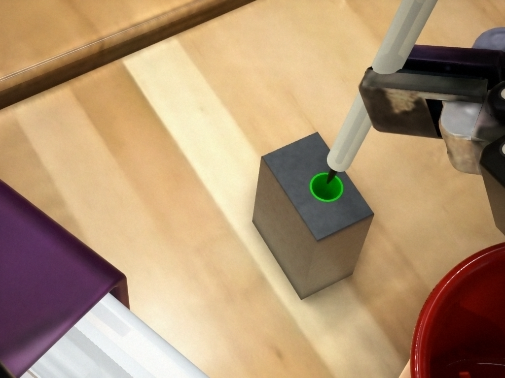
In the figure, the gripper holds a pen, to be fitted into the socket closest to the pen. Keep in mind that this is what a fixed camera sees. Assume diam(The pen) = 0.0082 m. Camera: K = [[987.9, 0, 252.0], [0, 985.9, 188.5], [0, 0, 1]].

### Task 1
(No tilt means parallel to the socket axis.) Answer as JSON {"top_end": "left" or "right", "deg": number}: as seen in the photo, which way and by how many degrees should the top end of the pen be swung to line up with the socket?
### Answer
{"top_end": "left", "deg": 6}
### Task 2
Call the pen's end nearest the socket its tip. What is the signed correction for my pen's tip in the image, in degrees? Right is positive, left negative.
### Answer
6°
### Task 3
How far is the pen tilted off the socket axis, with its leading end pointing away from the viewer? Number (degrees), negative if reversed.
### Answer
1
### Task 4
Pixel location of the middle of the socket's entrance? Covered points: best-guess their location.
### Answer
(326, 187)
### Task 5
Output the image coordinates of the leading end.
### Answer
(327, 183)
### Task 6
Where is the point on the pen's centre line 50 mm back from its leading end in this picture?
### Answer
(365, 107)
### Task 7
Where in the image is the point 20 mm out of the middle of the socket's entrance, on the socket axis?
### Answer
(334, 157)
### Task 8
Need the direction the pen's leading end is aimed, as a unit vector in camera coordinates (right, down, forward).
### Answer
[-0.16, 0.45, 0.88]
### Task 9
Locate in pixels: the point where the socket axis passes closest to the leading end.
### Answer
(327, 183)
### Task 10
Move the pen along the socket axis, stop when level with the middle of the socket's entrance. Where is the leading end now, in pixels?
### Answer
(326, 186)
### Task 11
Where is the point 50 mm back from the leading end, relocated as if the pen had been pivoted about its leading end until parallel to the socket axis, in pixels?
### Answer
(349, 100)
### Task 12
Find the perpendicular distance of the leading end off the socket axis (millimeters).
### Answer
0.3 mm
